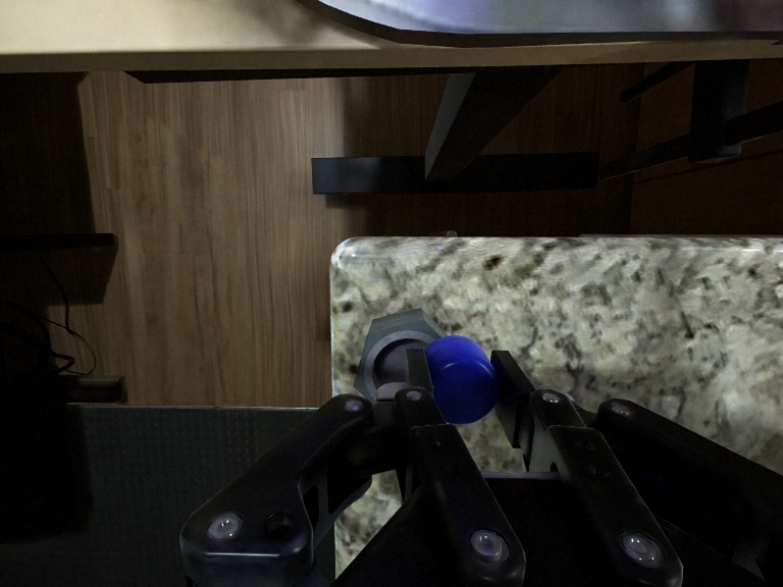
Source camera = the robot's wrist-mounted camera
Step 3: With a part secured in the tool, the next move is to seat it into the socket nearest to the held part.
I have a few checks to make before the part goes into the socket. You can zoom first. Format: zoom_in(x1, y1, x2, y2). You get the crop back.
zoom_in(310, 230, 600, 520)
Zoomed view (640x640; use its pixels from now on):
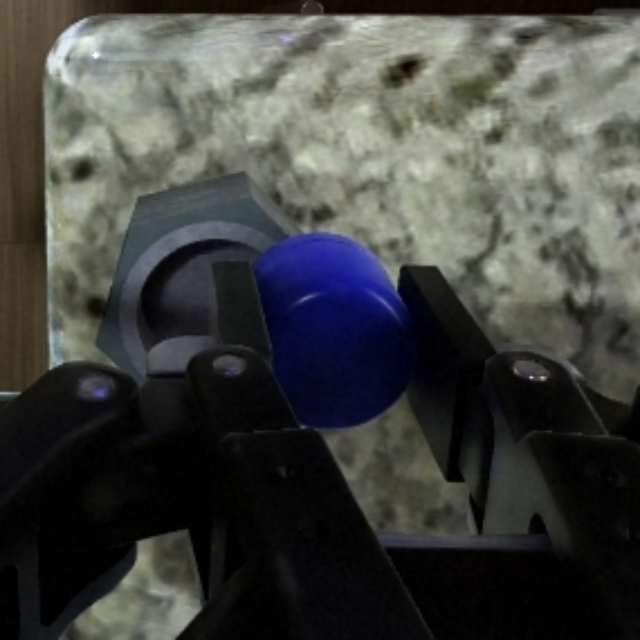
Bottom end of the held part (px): (314, 304)
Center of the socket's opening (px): (216, 316)
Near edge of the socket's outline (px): (198, 240)
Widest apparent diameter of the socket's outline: 160 px
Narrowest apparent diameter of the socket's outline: 153 px
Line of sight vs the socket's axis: 20°
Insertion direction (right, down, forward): [0.02, -0.15, 0.99]
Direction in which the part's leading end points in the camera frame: [-0.02, -0.26, 0.97]
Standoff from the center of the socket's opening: 3.6 mm
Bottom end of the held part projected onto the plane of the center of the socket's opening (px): (312, 298)
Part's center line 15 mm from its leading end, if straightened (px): (325, 332)
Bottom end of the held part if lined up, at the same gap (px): (216, 323)
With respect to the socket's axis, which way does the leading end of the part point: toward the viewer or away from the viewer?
Toward
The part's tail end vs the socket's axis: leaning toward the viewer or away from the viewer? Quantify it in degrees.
Away, 7°
